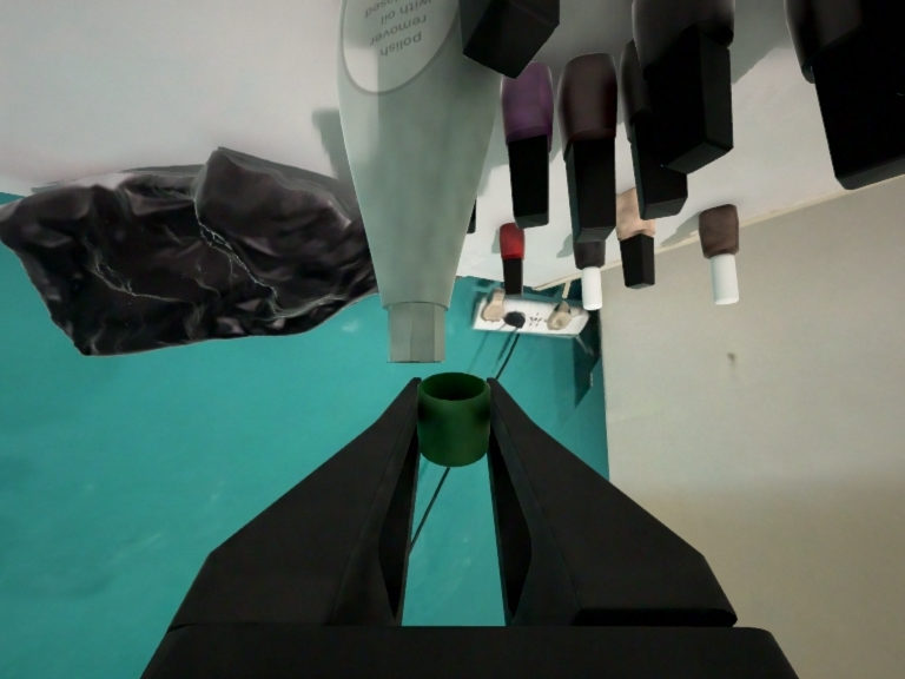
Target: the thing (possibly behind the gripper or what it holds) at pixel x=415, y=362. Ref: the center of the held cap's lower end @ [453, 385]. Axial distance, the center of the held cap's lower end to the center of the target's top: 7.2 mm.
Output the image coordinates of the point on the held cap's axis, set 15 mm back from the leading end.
[453, 427]
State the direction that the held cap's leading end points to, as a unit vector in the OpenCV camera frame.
[0.00, -0.95, -0.31]
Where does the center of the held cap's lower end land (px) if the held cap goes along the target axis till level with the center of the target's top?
[453, 361]
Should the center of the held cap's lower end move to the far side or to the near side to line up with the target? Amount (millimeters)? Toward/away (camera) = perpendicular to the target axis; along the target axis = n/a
Can't tell exactly from this view: probably between 14 mm to the near side and 6 mm to the far side. A closer look or another angle would help.
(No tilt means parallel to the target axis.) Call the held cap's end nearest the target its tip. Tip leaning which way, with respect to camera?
Toward the camera.
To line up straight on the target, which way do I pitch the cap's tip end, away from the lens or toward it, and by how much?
Away from the lens, 25°
